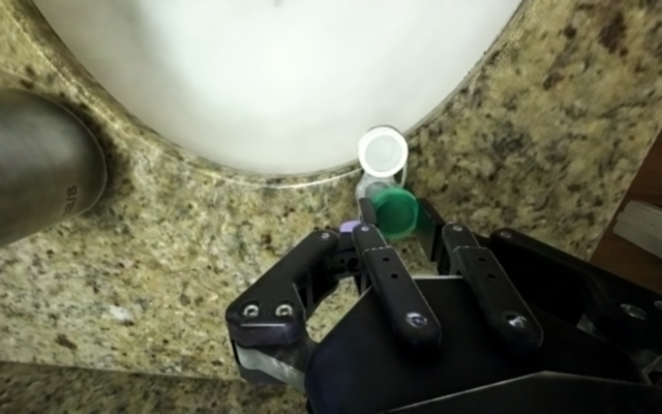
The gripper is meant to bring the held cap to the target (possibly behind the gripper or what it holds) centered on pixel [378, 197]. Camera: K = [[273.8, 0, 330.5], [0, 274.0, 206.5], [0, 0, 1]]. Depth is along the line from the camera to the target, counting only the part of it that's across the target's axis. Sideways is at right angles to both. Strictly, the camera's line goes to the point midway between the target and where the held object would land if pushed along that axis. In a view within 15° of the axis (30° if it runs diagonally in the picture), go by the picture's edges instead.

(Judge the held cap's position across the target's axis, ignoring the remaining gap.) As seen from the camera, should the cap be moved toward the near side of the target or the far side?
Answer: near

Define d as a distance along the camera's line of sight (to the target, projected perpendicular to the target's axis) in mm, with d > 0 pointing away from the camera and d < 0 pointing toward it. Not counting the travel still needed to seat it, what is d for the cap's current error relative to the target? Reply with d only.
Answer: 3

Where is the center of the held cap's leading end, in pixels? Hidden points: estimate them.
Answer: (391, 209)

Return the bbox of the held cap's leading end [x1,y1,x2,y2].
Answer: [367, 187, 417, 230]

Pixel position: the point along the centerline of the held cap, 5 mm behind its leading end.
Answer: (393, 214)

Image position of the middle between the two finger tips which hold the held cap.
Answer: (391, 211)

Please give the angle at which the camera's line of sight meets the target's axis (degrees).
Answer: 23°

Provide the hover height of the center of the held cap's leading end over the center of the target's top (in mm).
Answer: 19 mm

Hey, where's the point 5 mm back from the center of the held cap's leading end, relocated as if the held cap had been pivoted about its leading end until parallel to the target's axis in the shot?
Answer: (393, 213)

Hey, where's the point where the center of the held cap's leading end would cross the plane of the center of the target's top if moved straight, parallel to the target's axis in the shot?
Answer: (386, 198)

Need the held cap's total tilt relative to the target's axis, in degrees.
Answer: 5°
